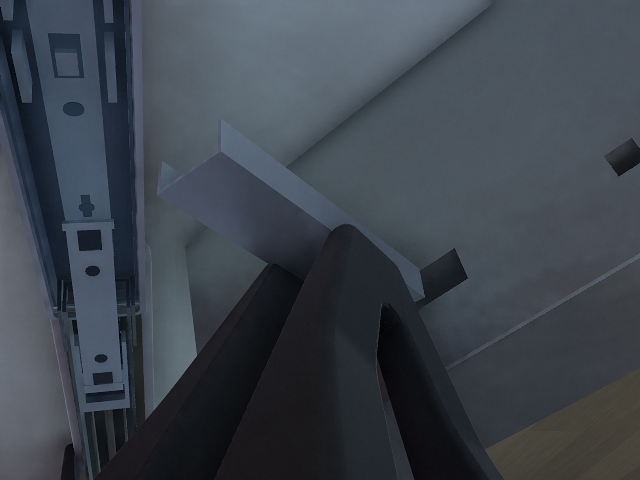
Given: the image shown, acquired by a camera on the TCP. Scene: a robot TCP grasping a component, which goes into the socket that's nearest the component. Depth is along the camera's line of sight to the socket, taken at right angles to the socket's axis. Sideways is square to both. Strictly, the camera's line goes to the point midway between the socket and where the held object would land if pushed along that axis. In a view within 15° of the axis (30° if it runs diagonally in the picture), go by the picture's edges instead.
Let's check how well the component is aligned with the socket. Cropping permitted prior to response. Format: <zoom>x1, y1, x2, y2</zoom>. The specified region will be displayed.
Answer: <zoom>220, 100, 550, 430</zoom>
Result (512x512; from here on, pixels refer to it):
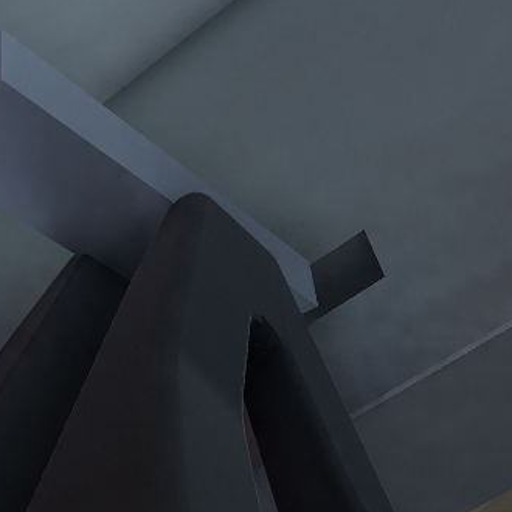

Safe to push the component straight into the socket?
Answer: Not yet. Roll the component 8° counterclockwise, as seen from its rear end. Move the component 6.2 mm up in the image and 1.9 mm toward the camera. Then slide it straight in.
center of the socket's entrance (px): (327, 283)
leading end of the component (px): (268, 305)
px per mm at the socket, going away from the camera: 6.4
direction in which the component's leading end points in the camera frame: [0.63, 0.44, 0.64]
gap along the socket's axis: 4.3 mm
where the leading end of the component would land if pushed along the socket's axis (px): (288, 318)
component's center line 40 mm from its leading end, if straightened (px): (36, 153)
